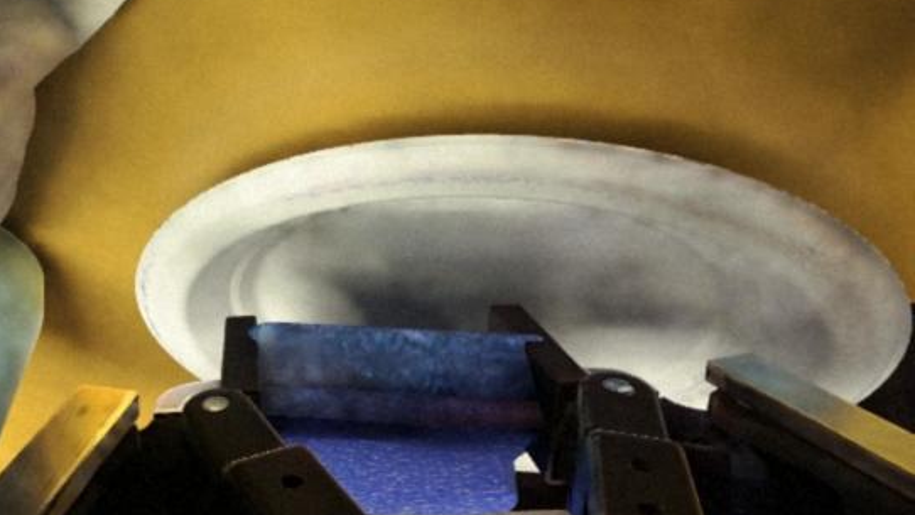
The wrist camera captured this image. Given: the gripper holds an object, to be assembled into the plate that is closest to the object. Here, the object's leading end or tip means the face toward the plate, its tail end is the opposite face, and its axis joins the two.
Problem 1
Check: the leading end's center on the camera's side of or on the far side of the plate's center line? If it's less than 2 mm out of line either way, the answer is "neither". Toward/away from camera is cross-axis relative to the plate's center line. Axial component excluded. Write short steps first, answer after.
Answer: Leading end at x=387, y=402, plate at x=469, y=370
Gap along the axis ≈ 7.3 mm
Pushed straight in, it lands at x=390, y=377
Its miss has a component of 14.7 px away from the camera
Scale that way ≈ 1.49 px/mm
Offset = 14.7 / 1.49 = 9.9 mm
Answer: Far side

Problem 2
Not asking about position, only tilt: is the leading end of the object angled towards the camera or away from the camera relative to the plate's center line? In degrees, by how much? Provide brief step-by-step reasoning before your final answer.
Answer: Leading end at x=387, y=402
20 mm back along its center line: x=388, y=480
If it were straight, that would be at x=380, y=478
The difference has a component of 1.3 px away from the camera
At about 1.08 px/mm, that's 1.3 / 1.08 = 1.2 mm
Its tail end leans asin(1.2 / 20) = 3° that way, so its leading end points towards the camera
Answer: Towards, 3°

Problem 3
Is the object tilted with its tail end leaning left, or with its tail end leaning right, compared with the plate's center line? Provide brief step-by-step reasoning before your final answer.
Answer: Leading end at x=387, y=402
20 mm back along its center line: x=388, y=480
If it were straight, that would be at x=380, y=478
The difference has a component of 7.9 px right
At about 4.02 px/mm, that's 7.9 / 4.02 = 2.0 mm
Its tail end leans asin(2.0 / 20) = 6° that way, so its leading end points left
Answer: Right

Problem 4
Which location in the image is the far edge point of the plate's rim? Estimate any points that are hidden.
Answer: x=453, y=456

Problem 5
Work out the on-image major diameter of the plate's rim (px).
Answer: 643 px

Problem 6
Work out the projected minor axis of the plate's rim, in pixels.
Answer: 259 px

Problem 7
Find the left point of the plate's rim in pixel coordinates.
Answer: x=195, y=342

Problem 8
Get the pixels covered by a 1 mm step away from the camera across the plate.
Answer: 1.6
